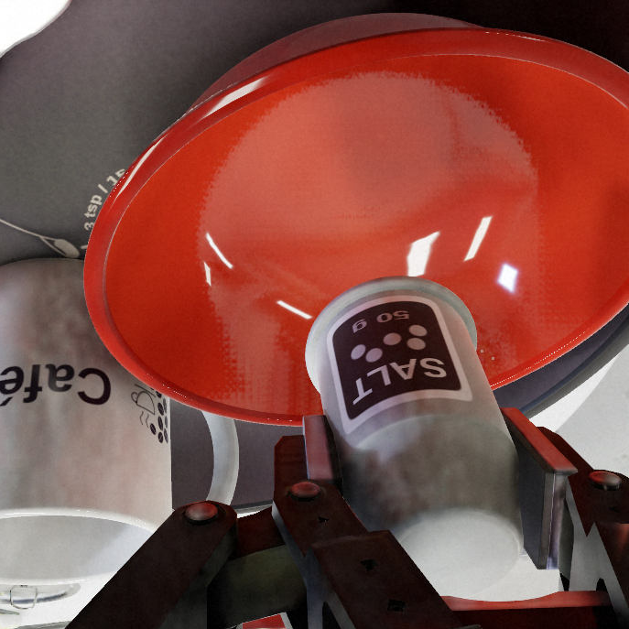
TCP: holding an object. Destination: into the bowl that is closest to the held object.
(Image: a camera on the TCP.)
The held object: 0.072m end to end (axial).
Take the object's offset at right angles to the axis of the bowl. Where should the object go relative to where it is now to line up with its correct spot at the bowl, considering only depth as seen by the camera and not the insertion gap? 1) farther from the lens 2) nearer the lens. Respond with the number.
2
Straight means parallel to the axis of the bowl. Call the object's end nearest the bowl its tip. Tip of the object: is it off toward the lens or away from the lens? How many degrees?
Away from the lens, 23°
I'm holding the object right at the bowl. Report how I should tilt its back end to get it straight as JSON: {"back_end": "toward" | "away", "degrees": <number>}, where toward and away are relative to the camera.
{"back_end": "away", "degrees": 23}
